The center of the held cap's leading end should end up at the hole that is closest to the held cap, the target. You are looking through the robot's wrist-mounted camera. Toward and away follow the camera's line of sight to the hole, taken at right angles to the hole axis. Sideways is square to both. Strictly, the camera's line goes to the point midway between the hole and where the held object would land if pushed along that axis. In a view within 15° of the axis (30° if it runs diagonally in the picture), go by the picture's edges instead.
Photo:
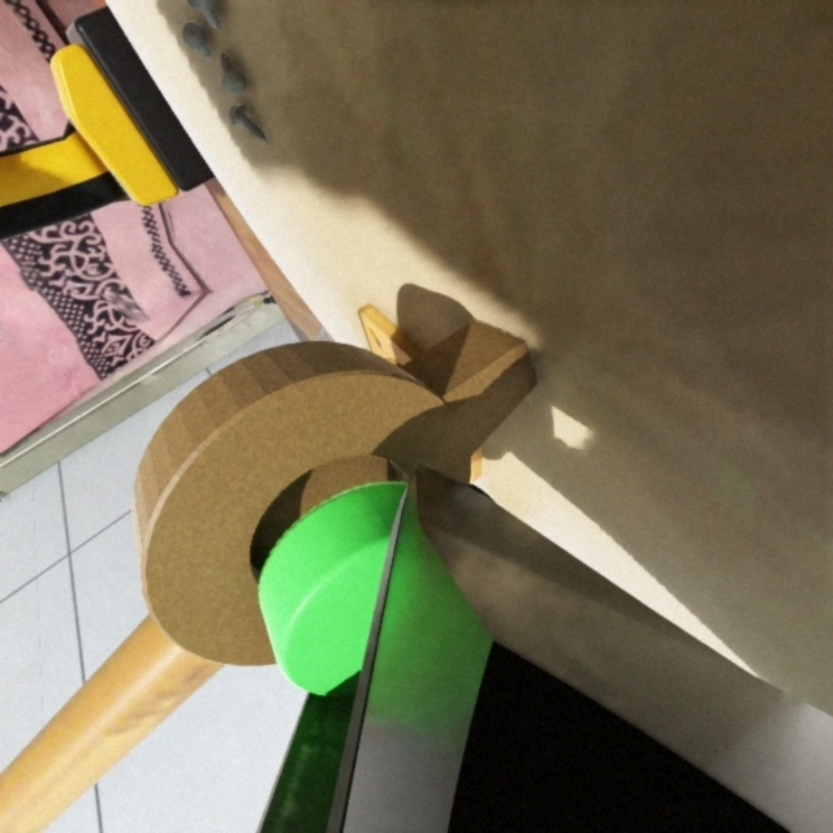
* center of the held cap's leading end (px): (361, 564)
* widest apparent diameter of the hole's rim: 185 px
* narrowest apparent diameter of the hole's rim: 123 px
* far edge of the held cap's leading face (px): (393, 609)
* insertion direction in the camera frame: [-0.54, -0.41, 0.73]
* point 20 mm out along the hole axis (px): (391, 605)
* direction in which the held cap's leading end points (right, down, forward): [-0.47, -0.46, 0.76]
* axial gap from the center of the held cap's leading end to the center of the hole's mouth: 13.7 mm
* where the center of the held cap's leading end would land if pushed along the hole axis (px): (328, 517)
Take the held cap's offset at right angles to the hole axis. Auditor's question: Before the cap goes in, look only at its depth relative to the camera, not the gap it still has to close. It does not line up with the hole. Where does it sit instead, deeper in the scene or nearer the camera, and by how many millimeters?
Nearer the camera, 5.2 mm
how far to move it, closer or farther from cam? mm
farther, 5.2 mm
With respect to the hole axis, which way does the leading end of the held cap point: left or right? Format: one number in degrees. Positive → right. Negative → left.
5.4
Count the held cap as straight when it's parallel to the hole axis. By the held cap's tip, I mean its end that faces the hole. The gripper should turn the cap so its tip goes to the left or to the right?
So the tip goes to the left.
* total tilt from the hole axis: 5.4°
